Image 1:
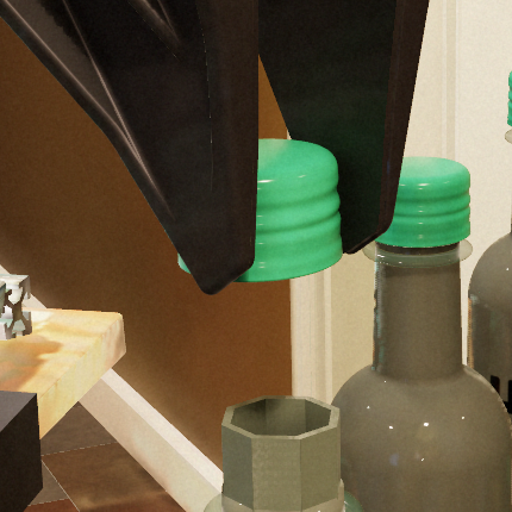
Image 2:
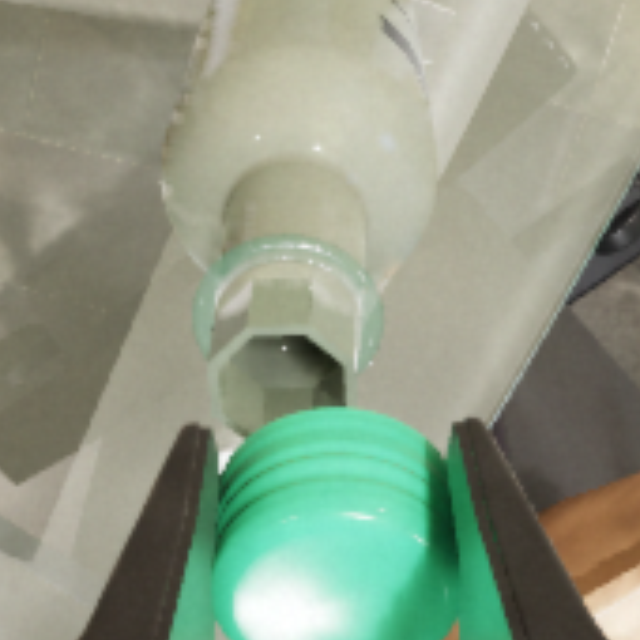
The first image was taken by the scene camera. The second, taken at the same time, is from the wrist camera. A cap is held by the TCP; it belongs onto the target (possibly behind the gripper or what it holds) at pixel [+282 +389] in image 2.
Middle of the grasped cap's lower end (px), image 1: [260, 258]
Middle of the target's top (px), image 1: [281, 416]
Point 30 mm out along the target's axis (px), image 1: [277, 241]
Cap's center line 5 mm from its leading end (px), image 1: [258, 227]
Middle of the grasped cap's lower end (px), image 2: [335, 502]
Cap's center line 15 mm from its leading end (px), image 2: [337, 597]
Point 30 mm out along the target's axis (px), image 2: [270, 537]
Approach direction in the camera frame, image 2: [0.03, -0.35, 0.94]
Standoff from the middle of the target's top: 29.8 mm
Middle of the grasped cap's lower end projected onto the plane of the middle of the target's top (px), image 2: [337, 357]
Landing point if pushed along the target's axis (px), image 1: [264, 436]
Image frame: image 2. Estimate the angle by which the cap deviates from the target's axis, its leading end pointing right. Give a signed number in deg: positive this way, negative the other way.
-1
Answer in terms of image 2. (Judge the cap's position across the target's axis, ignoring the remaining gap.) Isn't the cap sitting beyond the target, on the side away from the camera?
No
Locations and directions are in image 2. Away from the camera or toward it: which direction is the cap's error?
Toward the camera.
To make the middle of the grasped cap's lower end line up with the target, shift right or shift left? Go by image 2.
Left
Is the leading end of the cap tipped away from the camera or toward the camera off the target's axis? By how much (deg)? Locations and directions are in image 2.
Toward, 1°
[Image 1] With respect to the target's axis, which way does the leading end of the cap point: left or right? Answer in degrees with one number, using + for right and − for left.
2
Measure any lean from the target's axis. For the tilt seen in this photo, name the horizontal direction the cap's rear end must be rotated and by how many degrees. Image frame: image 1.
Right, 2°
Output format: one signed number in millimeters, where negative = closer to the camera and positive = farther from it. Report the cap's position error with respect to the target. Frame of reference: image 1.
-8.1
